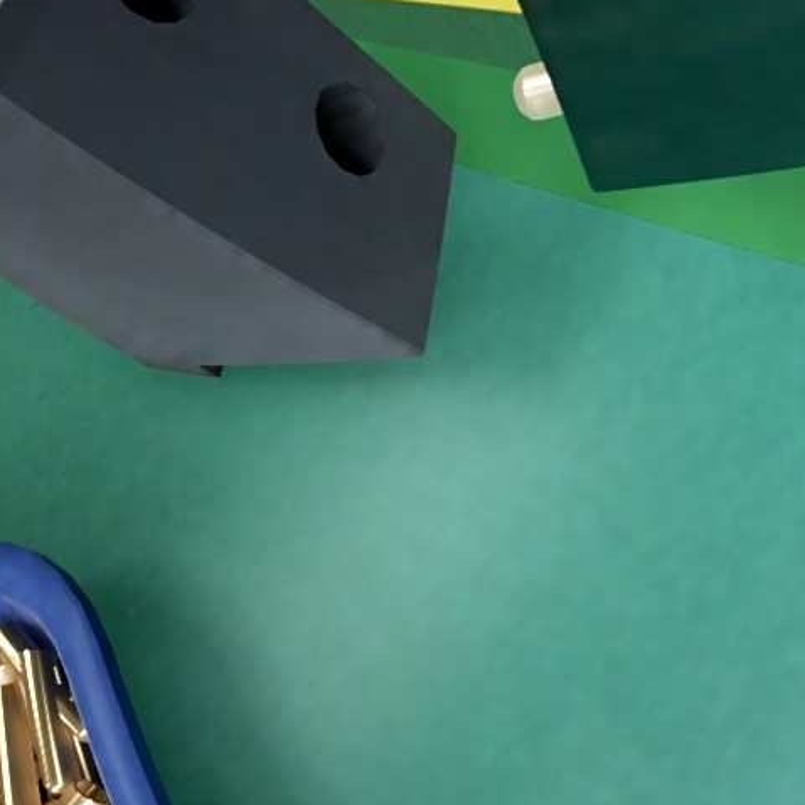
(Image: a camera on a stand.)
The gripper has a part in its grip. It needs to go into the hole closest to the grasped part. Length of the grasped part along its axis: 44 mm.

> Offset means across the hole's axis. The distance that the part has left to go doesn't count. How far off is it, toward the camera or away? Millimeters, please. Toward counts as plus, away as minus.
-3.1 mm
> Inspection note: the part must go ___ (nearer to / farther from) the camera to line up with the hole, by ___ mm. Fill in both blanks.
Nearer to, 3.1 mm
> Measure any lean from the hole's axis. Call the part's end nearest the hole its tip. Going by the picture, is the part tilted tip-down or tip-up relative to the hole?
tip-up
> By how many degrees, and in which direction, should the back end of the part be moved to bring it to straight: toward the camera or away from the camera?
4.8°, toward the camera
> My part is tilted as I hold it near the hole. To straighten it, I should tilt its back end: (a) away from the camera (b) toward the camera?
b
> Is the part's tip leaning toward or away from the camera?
It's leaning toward the camera.
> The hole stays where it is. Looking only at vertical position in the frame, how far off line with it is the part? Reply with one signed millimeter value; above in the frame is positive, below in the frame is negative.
-3.1 mm
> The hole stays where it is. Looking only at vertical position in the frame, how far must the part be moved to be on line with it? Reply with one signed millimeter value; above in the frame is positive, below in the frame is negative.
+3.1 mm
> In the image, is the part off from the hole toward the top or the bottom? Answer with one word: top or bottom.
bottom
